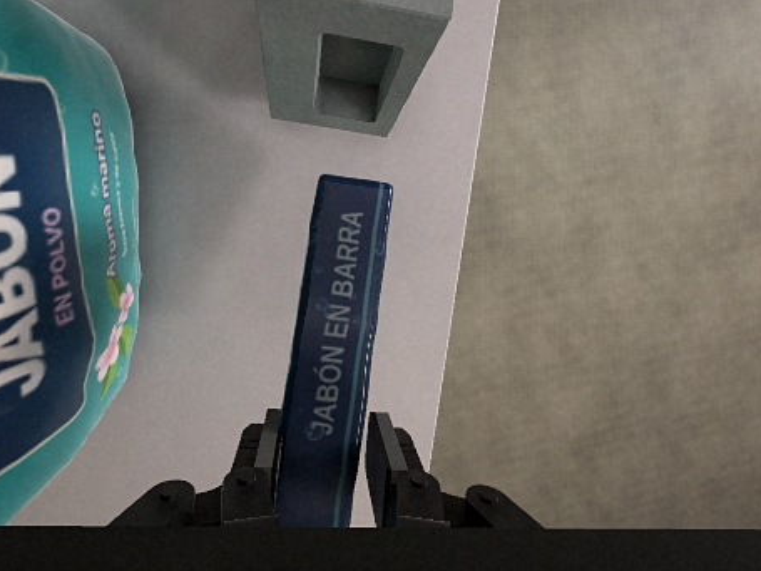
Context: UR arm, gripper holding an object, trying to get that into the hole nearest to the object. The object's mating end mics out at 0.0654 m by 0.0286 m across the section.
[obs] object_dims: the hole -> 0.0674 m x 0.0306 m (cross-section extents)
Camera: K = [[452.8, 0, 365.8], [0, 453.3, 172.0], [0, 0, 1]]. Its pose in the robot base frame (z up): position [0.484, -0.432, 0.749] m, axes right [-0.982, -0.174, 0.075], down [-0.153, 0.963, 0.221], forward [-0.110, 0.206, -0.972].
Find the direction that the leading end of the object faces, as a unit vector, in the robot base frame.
[0.00, -0.94, -0.35]

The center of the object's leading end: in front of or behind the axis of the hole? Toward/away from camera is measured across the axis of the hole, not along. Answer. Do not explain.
Behind

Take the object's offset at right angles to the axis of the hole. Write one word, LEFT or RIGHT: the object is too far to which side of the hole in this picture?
RIGHT

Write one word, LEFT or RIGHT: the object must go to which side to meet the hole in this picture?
LEFT

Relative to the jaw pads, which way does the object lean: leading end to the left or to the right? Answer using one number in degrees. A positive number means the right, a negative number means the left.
3.5

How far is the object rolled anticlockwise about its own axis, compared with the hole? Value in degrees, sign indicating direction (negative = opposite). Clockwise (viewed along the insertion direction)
0.3

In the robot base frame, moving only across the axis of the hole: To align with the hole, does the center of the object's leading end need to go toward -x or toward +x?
+x

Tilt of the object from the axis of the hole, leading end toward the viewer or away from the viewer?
Toward

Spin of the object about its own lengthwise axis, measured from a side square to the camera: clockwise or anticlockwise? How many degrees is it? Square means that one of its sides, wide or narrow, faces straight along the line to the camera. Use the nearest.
Clockwise, 4.1°

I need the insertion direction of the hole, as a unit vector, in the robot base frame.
[0.00, -0.87, -0.49]
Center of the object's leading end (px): [350, 185]
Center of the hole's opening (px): [352, 85]
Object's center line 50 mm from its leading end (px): [332, 305]
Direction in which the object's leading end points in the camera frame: [0.14, -0.98, 0.14]
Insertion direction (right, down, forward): [0.11, -0.95, 0.30]
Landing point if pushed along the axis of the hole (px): [360, 106]
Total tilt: 9.2°
